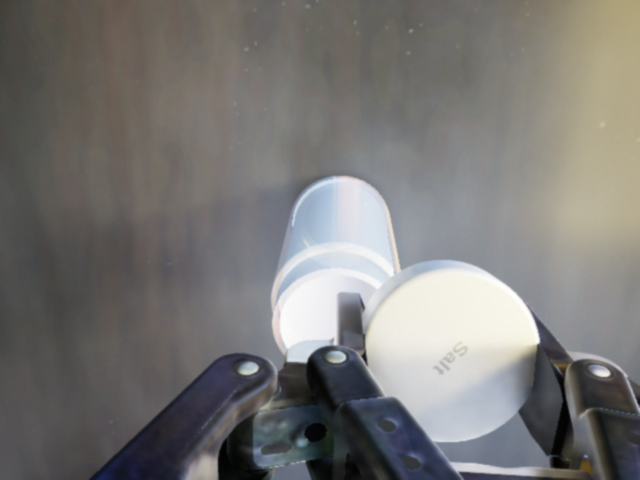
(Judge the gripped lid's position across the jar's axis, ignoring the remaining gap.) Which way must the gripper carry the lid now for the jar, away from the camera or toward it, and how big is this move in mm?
Away from the camera, 2.6 mm.
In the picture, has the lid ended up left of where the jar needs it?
No
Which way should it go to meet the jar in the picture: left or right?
Left
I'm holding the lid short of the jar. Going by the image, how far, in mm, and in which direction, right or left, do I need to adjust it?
28.2 mm, left
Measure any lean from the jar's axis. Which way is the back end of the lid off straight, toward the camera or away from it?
Toward the camera, by 15.5°.
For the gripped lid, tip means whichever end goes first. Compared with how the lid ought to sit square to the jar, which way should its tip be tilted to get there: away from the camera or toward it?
Toward it
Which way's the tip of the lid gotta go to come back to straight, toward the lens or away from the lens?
Toward
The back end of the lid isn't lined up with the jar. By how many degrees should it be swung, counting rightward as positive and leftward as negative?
-4.1°
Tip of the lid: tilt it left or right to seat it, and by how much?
Right by 4.1°
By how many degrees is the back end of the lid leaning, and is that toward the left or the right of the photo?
4.1°, toward the right.
